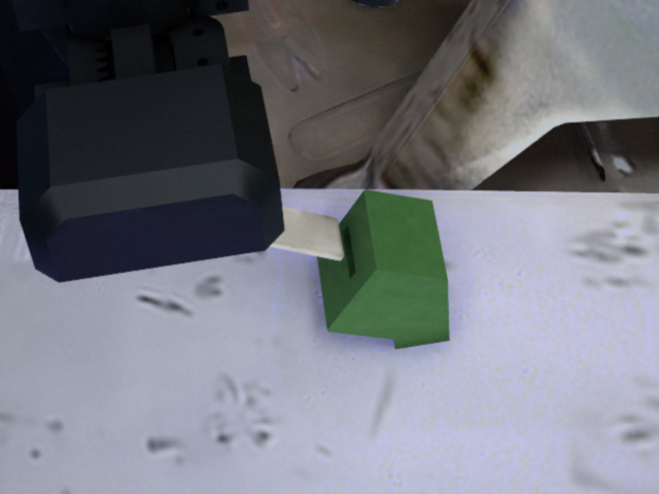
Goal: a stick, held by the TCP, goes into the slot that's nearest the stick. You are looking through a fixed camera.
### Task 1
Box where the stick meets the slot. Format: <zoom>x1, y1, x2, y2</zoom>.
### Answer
<zoom>250, 150, 390, 290</zoom>
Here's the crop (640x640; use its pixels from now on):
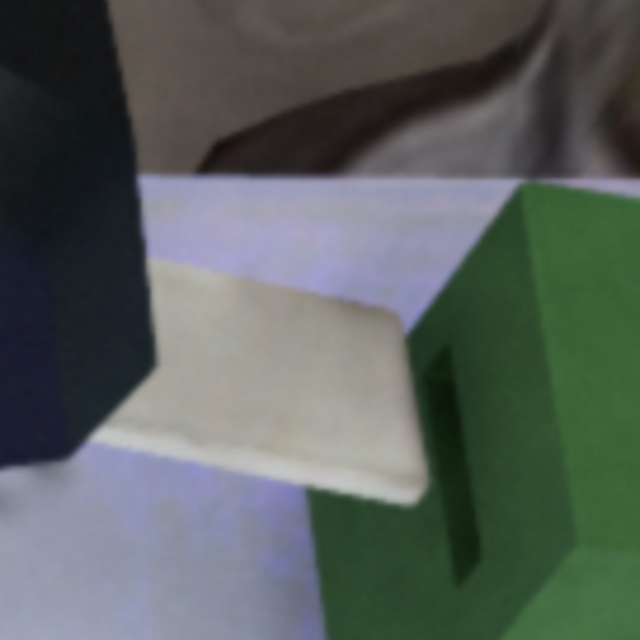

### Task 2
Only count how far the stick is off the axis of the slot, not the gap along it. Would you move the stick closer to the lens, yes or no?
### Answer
No

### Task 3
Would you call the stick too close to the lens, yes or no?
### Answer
Yes

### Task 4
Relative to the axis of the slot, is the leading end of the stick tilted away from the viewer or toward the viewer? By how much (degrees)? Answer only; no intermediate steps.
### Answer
away, 1 degree

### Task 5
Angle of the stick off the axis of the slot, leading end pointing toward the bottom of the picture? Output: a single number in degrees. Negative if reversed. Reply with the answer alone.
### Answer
3

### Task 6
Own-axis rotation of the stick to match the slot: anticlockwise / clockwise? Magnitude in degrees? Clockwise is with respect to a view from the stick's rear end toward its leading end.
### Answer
clockwise, 5 degrees

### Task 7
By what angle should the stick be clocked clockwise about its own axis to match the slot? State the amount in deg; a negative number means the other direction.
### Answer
5

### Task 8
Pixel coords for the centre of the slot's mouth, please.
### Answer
(452, 465)

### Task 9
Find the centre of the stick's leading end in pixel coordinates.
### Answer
(411, 409)

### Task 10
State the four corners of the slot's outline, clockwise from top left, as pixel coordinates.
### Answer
(448, 339), (482, 558), (456, 592), (423, 373)

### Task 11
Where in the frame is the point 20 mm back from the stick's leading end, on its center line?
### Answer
(173, 359)

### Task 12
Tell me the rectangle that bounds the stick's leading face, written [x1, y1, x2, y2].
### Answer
[388, 308, 435, 511]

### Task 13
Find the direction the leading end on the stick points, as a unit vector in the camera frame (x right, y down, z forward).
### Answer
[0.89, 0.18, 0.42]

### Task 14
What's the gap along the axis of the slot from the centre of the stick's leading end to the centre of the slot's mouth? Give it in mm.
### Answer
5.7 mm

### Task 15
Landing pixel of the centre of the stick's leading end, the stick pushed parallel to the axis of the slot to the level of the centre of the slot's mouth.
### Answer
(479, 419)
